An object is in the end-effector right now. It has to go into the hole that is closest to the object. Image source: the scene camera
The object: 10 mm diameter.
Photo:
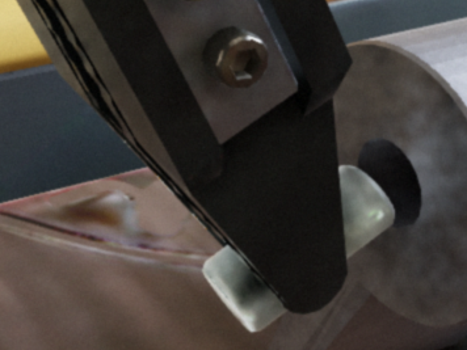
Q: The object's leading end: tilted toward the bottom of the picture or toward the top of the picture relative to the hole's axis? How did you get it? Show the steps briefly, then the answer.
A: Leading end at (371, 190)
20 mm back along its center line: (241, 288)
If it were straight, that would be at (226, 228)
The difference has a component of 63.7 px toward the bottom of the picture
At about 8.69 px/mm, that's 63.7 / 8.69 = 7.3 mm
Its tail end leans asin(7.3 / 20) = 21° that way, so its leading end points toward the top of the picture
Final answer: up
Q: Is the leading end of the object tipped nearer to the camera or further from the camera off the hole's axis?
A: nearer
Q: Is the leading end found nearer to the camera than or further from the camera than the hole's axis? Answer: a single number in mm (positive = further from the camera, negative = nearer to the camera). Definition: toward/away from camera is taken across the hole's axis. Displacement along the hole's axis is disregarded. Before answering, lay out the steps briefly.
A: Leading end at (371, 190), hole at (388, 183)
Gap along the axis ≈ 2.9 mm
Pushed straight in, it lands at (391, 185)
Its miss has a component of 2.3 px nearer to the camera
Scale that way ≈ 4.98 px/mm
Offset = 2.3 / 4.98 = 0.5 mm
Final answer: -0.5
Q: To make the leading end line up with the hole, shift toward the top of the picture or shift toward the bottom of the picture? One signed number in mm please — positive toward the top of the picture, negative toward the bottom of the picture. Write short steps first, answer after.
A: Leading end at (371, 190), hole at (388, 183)
Gap along the axis ≈ 2.9 mm
Pushed straight in, it lands at (391, 185)
Its miss has a component of 3.4 px toward the bottom of the picture
Scale that way ≈ 8.39 px/mm
Offset = 3.4 / 8.39 = 0.4 mm
Final answer: +0.4
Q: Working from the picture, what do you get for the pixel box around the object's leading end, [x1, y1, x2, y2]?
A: [345, 161, 399, 220]
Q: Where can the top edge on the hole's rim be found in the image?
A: (371, 138)
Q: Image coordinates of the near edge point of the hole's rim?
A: (417, 175)
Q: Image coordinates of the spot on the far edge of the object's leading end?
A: (358, 190)
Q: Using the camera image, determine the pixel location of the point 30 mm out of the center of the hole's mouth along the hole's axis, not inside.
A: (168, 240)
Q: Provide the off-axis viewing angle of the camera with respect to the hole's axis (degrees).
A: 55
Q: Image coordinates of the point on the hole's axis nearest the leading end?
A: (368, 188)
